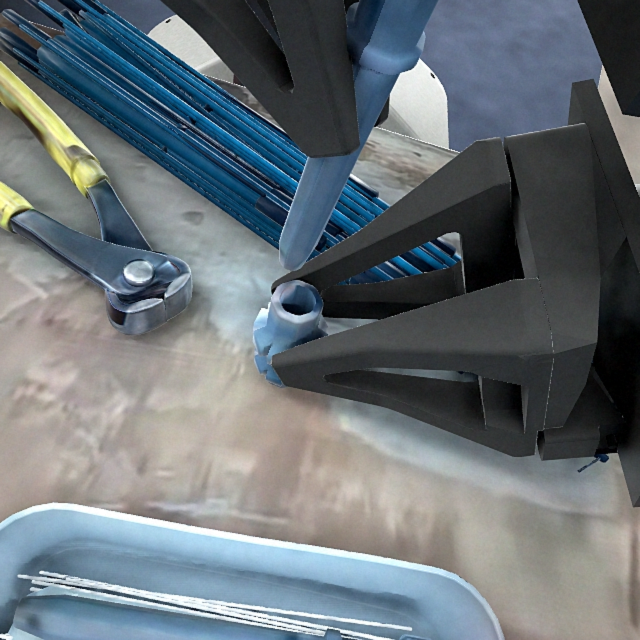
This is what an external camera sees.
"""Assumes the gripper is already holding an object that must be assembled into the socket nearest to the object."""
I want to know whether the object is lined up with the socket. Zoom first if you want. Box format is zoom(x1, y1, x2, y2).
zoom(180, 120, 390, 330)
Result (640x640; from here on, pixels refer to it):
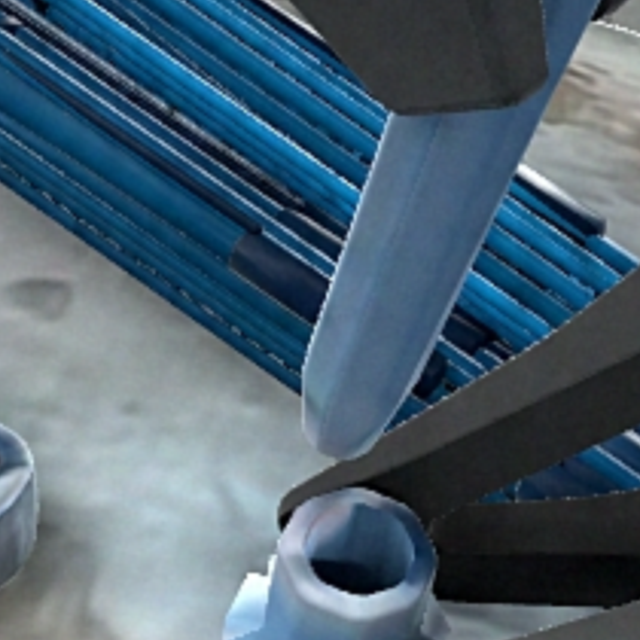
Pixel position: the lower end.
(339, 427)
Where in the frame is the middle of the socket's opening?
(359, 549)
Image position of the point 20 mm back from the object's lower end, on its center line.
(392, 300)
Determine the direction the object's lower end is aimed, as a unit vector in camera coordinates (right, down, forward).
[-0.26, 0.44, 0.86]
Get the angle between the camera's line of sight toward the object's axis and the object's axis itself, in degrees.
34.2
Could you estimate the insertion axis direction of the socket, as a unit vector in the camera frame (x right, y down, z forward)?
[-0.16, 0.54, 0.82]
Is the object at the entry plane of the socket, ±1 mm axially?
No
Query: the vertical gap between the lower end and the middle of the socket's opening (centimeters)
1.2
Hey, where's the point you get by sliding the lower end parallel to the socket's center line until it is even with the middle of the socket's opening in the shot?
(324, 504)
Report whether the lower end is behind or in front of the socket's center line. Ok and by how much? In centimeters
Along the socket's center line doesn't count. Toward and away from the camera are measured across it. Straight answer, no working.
0.4 cm behind
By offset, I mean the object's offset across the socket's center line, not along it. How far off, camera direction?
4 mm too far from the camera.
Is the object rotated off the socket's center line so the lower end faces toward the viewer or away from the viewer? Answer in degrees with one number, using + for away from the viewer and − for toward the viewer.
5.4
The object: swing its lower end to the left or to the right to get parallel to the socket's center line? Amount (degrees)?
6.4° right
